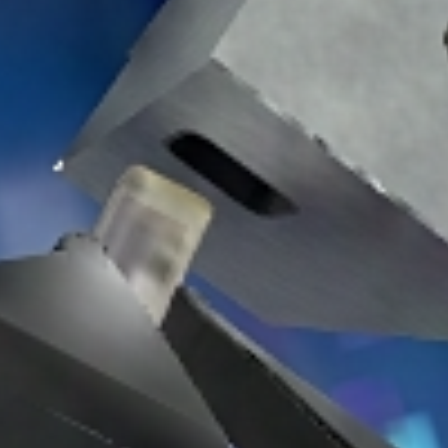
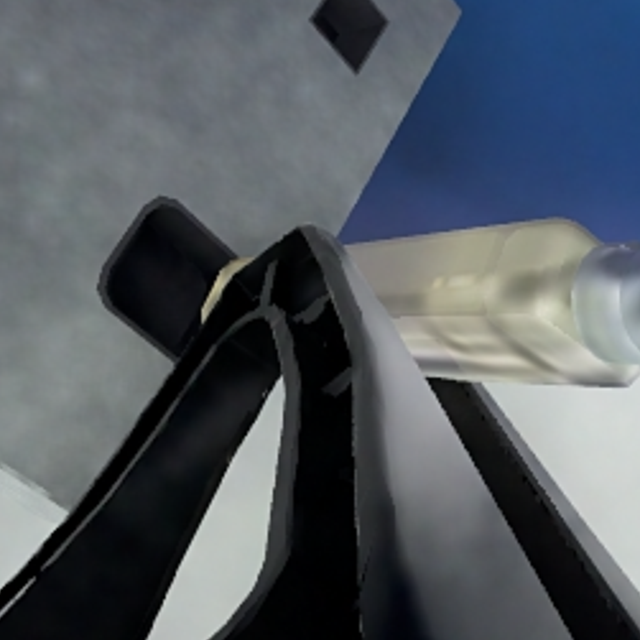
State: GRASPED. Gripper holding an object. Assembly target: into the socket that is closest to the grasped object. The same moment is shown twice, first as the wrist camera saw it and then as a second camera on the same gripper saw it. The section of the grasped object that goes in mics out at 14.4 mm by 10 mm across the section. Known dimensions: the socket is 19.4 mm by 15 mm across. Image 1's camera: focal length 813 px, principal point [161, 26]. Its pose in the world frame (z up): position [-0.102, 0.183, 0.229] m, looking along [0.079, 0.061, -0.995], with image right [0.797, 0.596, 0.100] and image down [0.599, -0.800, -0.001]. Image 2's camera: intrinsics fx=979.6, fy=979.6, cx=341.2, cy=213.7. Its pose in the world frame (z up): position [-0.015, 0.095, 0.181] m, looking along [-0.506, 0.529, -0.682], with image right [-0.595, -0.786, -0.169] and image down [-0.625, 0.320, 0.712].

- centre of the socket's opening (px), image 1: [227, 175]
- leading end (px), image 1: [169, 185]
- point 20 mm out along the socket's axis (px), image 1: [159, 292]
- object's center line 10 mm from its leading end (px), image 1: [140, 246]
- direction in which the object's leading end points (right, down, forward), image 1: [0.42, -0.81, 0.42]
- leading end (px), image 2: [250, 317]
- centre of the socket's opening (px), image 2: [183, 287]
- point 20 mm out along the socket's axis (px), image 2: [282, 290]
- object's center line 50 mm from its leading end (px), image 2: [558, 305]
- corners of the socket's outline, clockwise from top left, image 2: [161, 193], [260, 284], [204, 379], [94, 291]
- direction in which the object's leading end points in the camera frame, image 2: [-0.59, 0.10, 0.80]
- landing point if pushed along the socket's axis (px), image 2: [220, 315]
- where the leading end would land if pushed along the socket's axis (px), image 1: [191, 150]
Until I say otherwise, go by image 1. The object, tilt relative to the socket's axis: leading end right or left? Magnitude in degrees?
left, 7°
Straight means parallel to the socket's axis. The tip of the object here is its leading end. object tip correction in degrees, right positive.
7
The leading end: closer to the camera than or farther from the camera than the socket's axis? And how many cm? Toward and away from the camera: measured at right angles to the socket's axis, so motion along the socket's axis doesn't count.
closer, 0.11 cm
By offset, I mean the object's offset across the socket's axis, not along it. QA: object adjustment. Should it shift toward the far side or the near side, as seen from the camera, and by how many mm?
Far side, 1.1 mm
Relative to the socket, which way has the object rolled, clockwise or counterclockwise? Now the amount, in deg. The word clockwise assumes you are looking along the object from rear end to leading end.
counterclockwise, 7°
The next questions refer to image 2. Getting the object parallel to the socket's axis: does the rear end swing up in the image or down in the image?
down
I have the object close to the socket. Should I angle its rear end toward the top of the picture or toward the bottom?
Bottom
